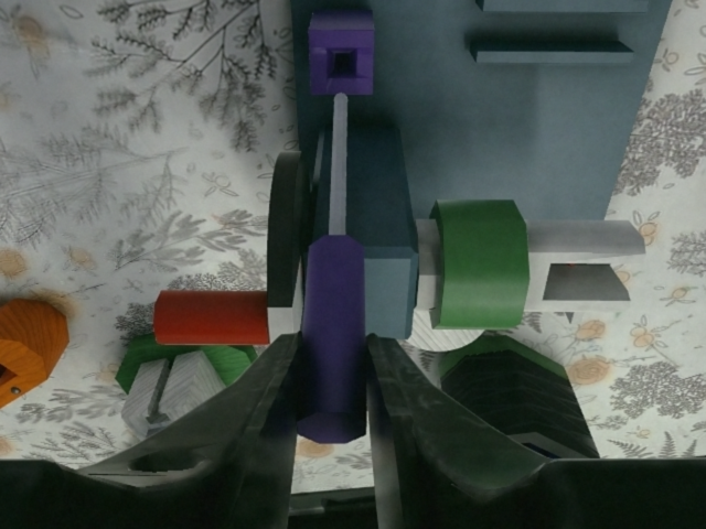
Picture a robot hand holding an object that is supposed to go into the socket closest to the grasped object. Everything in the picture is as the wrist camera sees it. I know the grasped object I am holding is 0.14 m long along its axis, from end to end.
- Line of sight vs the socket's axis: 17°
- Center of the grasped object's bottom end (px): [340, 96]
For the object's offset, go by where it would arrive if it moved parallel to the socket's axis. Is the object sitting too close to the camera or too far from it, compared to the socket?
Too far
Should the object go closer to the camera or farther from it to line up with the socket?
Closer
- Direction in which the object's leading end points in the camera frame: [0.00, -0.74, 0.67]
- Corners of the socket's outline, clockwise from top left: [327, 48], [355, 49], [355, 77], [328, 77]
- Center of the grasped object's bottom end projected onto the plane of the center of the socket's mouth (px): [341, 84]
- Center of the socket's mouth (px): [341, 63]
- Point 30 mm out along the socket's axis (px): [339, 88]
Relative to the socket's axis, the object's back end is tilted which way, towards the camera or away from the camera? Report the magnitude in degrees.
12° away
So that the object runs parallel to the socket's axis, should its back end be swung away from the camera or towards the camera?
Towards
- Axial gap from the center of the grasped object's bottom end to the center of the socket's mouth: 14.4 mm
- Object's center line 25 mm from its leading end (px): [339, 133]
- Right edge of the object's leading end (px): [347, 96]
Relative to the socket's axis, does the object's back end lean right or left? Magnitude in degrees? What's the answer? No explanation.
1° right
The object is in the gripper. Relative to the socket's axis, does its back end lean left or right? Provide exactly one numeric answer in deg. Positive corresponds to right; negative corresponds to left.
1
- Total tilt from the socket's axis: 12°
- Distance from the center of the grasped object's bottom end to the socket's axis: 8.5 mm
